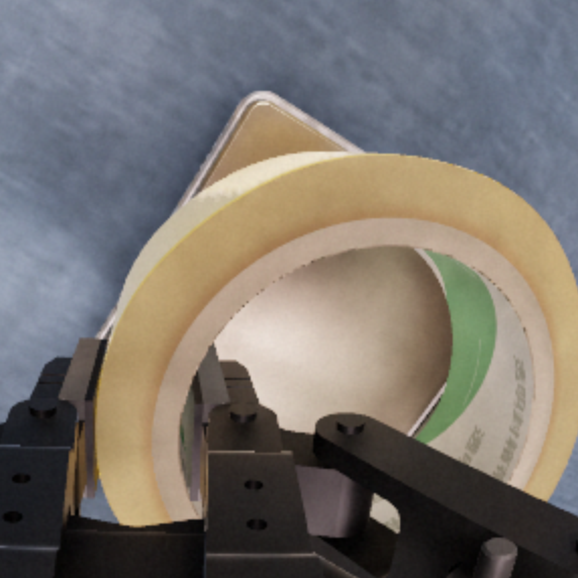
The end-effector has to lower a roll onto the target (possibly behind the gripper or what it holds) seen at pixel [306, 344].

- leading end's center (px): (317, 356)
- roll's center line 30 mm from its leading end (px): (346, 398)
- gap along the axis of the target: 9 mm
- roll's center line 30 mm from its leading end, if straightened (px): (353, 413)
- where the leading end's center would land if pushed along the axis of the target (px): (308, 342)
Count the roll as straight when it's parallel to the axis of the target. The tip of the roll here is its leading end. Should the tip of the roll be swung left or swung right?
It should be swung left.
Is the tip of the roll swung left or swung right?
It's swung right.
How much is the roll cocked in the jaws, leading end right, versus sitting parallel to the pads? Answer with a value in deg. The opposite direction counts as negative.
0
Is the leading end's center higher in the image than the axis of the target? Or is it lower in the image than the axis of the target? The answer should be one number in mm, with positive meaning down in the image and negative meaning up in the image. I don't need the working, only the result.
-1
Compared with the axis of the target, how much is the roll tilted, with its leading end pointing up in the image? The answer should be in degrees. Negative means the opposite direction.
-8
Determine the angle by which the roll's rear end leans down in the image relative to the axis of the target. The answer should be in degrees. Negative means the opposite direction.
-8
